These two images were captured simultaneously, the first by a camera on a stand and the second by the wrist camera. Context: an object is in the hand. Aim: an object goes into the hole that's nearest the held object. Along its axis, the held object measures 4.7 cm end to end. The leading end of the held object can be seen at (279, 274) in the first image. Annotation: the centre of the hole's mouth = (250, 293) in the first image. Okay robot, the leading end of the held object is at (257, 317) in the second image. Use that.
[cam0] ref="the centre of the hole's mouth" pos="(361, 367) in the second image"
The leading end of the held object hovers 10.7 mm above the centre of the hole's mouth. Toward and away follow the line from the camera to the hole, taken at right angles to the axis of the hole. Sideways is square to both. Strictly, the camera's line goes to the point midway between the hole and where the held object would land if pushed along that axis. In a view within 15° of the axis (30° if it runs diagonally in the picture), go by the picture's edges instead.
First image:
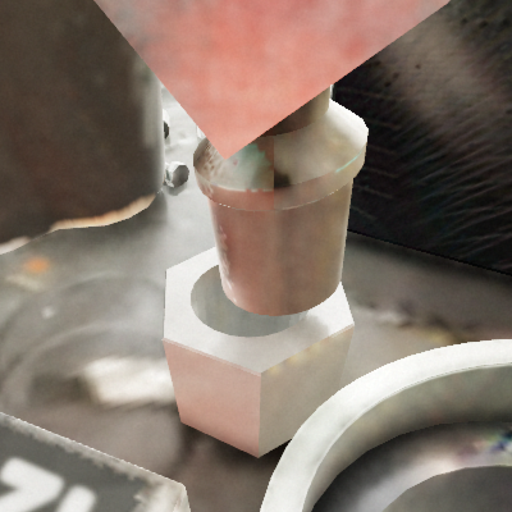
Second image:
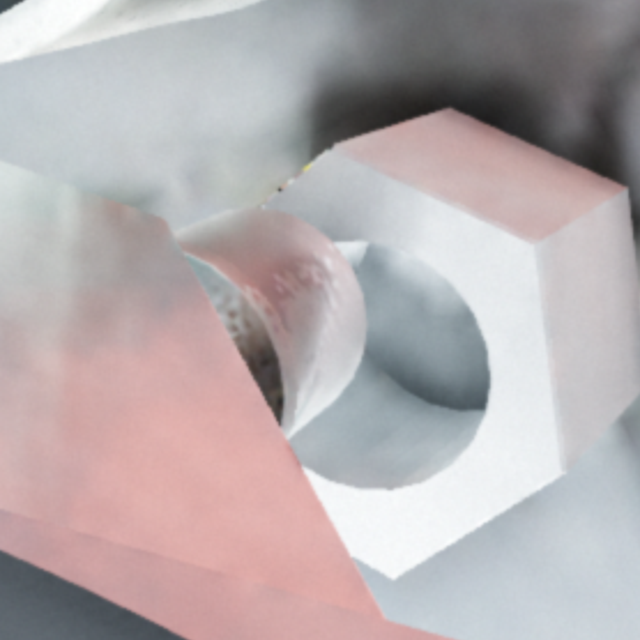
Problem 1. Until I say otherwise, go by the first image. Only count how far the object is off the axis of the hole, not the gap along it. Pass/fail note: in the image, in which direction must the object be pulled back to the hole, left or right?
Left
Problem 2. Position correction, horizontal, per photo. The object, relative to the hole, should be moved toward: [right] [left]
Left
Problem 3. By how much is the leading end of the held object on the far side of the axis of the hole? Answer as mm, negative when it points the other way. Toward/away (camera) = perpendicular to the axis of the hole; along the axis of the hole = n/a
-6.7
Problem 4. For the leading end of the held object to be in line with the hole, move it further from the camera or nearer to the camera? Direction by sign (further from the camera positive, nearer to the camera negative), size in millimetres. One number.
6.7
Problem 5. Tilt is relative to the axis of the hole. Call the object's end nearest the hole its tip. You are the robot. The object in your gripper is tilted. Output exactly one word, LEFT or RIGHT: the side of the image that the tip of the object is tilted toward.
RIGHT
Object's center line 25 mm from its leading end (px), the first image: (274, 130)
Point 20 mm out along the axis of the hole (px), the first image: (250, 206)
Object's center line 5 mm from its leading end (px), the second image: (235, 329)
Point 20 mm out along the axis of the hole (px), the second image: (268, 426)
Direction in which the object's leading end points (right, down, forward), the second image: [0.40, -0.20, 0.90]
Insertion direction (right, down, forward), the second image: [0.46, -0.21, 0.86]
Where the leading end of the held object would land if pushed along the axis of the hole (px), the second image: (307, 292)
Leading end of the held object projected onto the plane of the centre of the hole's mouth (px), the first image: (276, 317)
